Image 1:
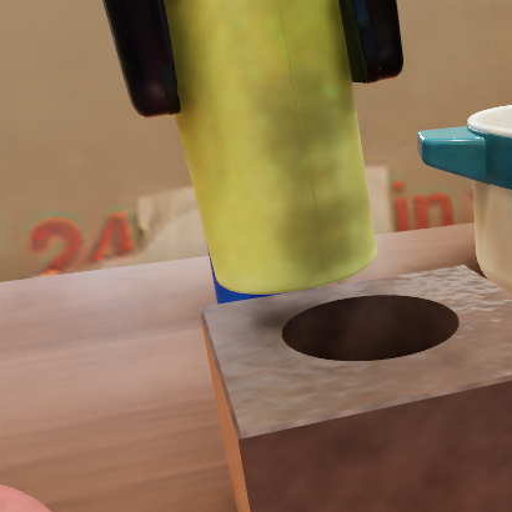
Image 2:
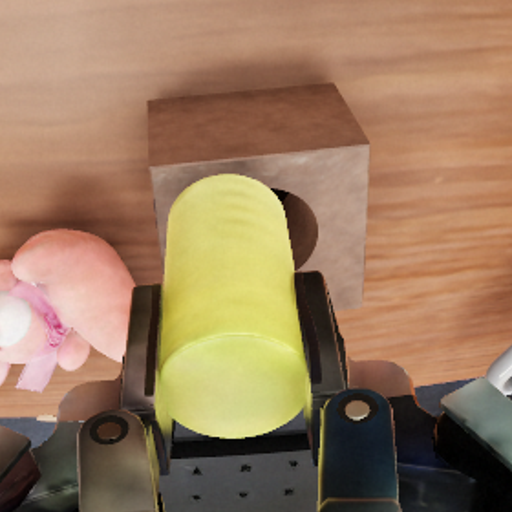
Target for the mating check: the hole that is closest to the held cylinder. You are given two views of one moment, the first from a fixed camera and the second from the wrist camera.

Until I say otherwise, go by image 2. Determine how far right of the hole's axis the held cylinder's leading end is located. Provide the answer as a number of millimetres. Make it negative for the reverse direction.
-8.0
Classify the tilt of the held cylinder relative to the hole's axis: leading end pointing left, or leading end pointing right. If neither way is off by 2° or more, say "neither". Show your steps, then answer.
Leading end at (226, 223)
50 mm back along its center line: (233, 362)
If it were straight, that would be at (252, 360)
The difference has a component of 19.1 px left
At about 5.02 px/mm, that's 19.1 / 5.02 = 3.8 mm
Its back end leans asin(3.8 / 50) = 4° that way, so its leading end points right
Answer: Right
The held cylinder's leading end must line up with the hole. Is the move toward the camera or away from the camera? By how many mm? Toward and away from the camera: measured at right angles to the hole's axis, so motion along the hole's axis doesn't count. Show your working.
Image 2: leading end at (226, 223), hole at (261, 238)
Image 1: leading end at (297, 265), hole at (370, 324)
Let g be the gap along the axis, d the offset away from image 2's camera, and s the offset to the right in image 2
s ≈ -8.0 mm
In image 2 it looks -5.7 mm out along the axis: 0.58 g + 0.81 d + 0.03 s = -5.7
In image 1 it looks 11.9 mm out along the axis: 0.93 g - 0.33 d + 0.15 s = 11.9
Solving: g = 9.3 mm, d = -13.4 mm
Answer: 13.4 mm away
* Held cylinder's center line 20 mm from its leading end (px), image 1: (276, 156)
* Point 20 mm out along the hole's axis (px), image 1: (362, 214)
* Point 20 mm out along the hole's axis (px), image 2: (272, 282)
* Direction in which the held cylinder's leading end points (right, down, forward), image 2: [0.00, -0.46, 0.89]
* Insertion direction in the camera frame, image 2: [-0.08, -0.45, 0.89]
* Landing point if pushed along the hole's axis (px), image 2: (223, 204)
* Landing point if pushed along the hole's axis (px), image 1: (303, 312)
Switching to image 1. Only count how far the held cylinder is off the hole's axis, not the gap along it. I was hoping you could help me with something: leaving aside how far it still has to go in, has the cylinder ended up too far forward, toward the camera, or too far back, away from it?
back
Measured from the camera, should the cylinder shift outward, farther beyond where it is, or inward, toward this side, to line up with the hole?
Inward
